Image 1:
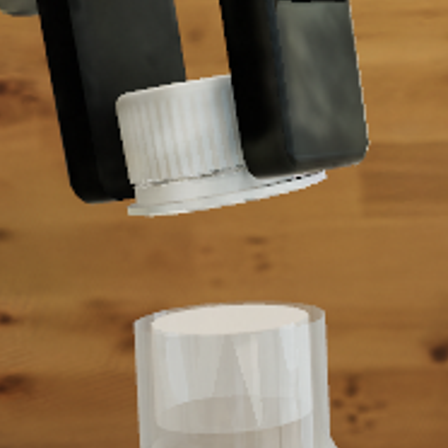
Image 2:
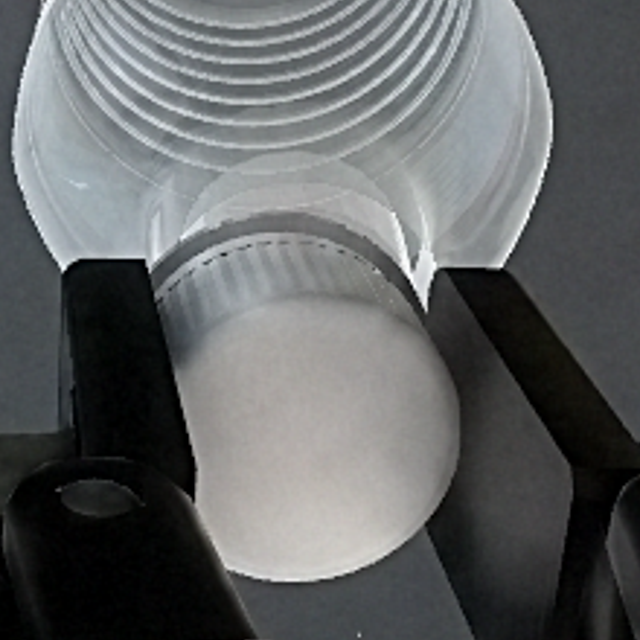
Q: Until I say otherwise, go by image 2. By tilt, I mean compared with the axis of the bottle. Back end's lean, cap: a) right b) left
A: a
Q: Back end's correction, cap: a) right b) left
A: b
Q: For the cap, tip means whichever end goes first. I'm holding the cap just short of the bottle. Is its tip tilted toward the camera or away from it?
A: Away from the camera.
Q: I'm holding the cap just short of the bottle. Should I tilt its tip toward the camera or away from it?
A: Toward the camera.
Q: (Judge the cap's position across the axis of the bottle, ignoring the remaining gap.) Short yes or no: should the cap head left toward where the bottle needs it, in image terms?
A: No
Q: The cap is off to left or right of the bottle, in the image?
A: Left
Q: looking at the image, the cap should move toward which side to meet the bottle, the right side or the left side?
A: the right side
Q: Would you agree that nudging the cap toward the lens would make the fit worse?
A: Yes
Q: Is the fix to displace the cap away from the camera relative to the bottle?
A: Yes
